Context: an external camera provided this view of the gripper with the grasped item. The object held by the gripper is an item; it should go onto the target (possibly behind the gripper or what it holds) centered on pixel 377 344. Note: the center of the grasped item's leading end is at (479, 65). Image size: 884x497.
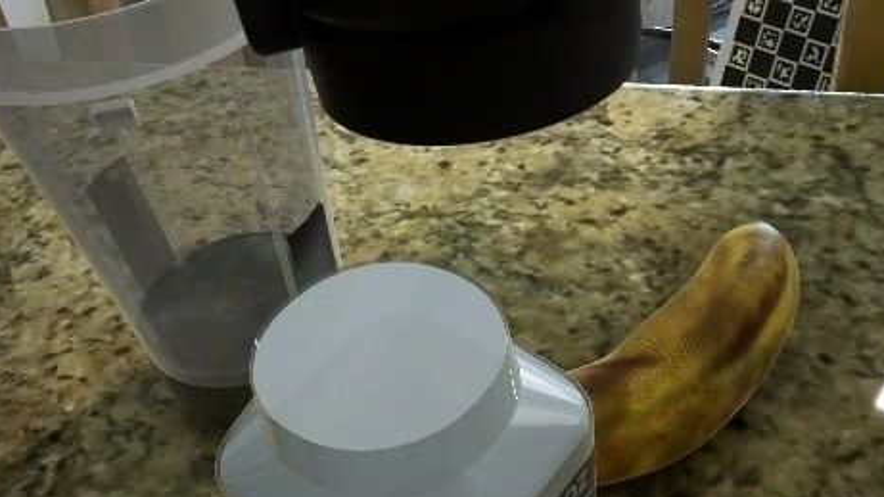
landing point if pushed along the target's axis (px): (500, 256)
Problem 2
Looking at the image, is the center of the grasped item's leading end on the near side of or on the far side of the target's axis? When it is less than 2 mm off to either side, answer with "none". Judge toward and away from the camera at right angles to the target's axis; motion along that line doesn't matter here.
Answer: far side
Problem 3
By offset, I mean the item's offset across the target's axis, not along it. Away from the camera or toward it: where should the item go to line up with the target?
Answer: Toward it
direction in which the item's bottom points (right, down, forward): [0.14, 0.74, 0.65]
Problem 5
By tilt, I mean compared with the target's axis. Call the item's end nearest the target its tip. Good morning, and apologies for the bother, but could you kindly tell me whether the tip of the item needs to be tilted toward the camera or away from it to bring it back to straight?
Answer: Away
